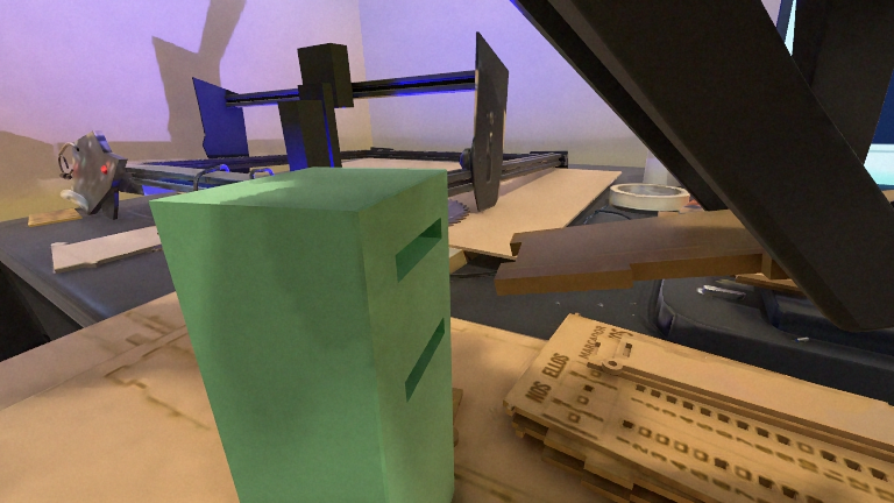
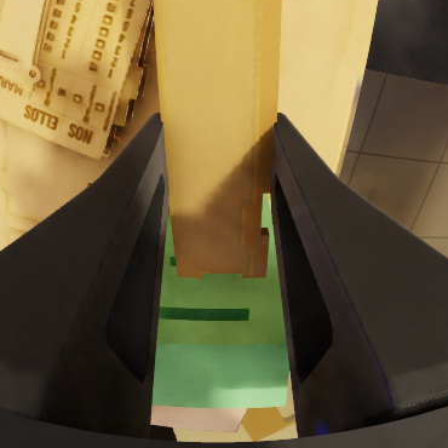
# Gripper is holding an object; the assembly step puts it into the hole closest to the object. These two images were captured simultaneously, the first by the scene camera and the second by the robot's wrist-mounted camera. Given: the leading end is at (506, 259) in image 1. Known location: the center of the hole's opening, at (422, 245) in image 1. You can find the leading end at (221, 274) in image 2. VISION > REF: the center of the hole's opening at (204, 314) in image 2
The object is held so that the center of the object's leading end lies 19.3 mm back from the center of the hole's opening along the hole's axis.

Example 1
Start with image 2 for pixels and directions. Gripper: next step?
Tilt the object's tail end 11° to the far side, pivoting on its leading end. Shift the object 5.9 mm left. Then slide it straight in.
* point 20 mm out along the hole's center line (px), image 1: (513, 252)
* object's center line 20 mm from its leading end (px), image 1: (620, 249)
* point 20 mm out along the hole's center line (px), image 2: (201, 271)
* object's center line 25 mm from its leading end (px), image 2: (220, 219)
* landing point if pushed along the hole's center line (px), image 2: (223, 315)
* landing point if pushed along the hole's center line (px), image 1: (412, 252)
